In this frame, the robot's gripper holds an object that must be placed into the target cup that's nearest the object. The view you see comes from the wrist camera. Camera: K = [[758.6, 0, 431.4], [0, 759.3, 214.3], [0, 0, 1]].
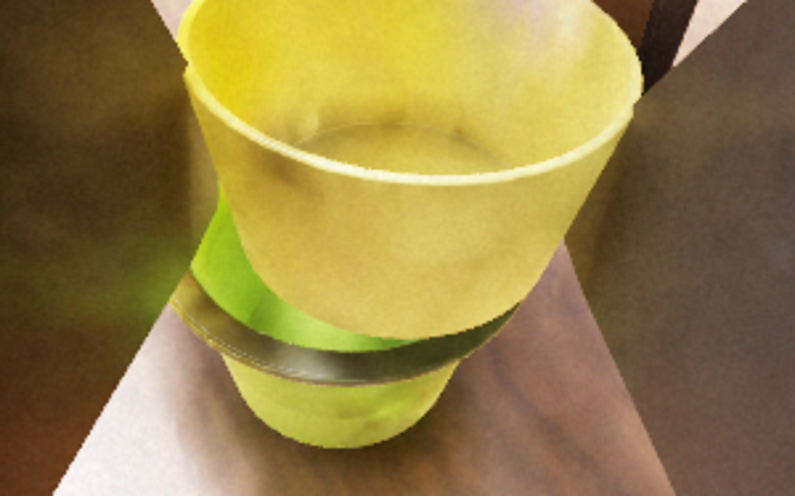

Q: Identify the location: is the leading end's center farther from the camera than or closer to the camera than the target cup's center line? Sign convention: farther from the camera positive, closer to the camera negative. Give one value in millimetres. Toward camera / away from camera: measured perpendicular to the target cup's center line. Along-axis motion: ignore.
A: -4.9
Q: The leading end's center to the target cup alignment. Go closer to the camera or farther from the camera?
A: farther
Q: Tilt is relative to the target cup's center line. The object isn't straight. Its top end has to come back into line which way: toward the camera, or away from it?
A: toward
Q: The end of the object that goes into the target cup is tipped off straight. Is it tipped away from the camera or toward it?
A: toward
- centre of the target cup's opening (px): [350, 212]
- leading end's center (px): [397, 216]
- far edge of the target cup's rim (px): [361, 110]
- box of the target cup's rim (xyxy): [181, 109, 509, 348]
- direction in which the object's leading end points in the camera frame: [-0.10, 0.73, 0.67]
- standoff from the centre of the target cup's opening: 5.0 mm
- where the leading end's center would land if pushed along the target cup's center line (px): [394, 240]
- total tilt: 4°
